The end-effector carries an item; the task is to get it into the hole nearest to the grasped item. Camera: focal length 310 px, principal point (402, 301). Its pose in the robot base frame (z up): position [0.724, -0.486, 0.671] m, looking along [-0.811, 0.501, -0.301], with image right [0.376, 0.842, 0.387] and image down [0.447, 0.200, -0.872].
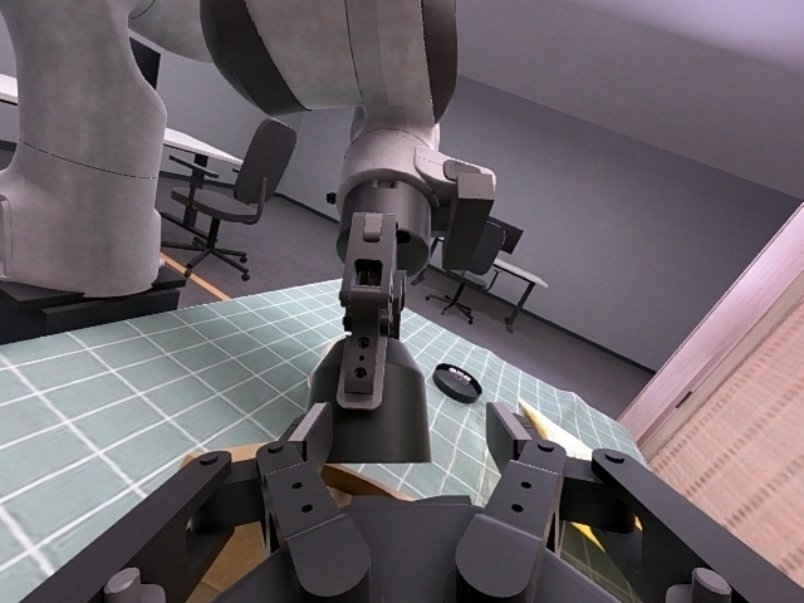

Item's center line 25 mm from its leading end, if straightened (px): (382, 419)

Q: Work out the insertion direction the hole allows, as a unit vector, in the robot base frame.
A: [0.52, -0.31, -0.80]
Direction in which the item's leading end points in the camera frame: [0.00, 0.89, -0.45]
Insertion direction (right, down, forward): [-0.37, 0.87, -0.33]

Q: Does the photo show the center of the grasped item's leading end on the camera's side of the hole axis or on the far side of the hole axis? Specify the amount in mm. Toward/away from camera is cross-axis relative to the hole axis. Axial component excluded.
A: Can't tell exactly from this view: probably between 2.0 mm to the camera's side and 10.0 mm to the far side. A closer look or another angle would help.
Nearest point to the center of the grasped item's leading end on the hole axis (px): (366, 463)
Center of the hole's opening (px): (355, 491)

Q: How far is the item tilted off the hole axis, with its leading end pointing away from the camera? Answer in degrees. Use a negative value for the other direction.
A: -7

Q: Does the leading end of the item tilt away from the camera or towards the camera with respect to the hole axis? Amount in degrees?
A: Towards, 7°

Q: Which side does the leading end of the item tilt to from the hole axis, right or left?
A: Right
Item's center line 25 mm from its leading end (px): (367, 416)

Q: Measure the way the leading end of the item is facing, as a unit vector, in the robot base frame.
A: [0.77, -0.05, -0.64]
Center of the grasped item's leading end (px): (365, 462)
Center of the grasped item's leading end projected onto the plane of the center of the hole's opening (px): (353, 490)
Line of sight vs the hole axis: 78°
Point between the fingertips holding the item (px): (365, 420)
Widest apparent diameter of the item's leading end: 136 px
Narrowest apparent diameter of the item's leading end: 3 px
